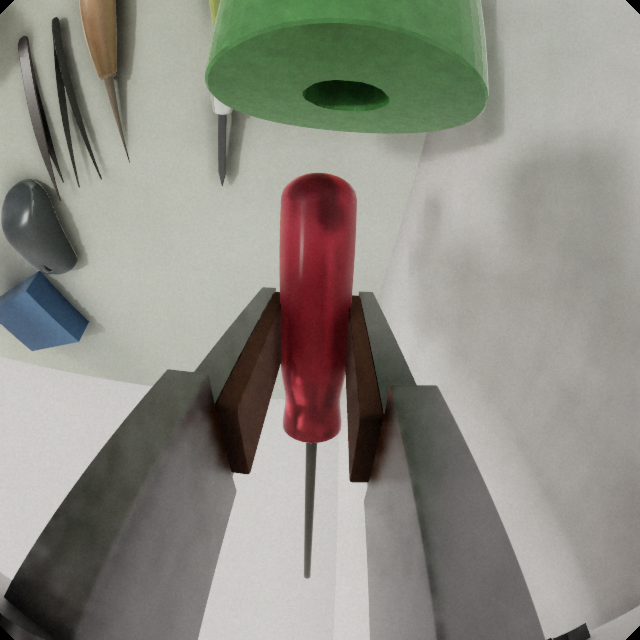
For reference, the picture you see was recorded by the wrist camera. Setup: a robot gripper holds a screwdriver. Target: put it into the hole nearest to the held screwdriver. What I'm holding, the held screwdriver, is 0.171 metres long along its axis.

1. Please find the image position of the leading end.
(320, 173)

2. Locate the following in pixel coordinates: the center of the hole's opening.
(346, 97)

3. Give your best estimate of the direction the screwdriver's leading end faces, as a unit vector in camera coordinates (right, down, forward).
[0.04, -0.96, -0.28]

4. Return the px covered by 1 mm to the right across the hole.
4.1

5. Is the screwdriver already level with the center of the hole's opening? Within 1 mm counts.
no

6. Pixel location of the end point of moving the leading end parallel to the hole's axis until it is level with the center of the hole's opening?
(326, 93)

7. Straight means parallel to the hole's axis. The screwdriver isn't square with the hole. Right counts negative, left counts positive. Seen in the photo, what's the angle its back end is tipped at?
-2°

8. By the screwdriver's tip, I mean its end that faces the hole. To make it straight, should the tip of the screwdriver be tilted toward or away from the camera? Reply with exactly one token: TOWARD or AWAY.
TOWARD

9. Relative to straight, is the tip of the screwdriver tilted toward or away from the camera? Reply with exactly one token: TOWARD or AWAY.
AWAY

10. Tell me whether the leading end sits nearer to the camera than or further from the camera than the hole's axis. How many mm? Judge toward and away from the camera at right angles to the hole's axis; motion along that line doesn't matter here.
nearer, 2.0 mm
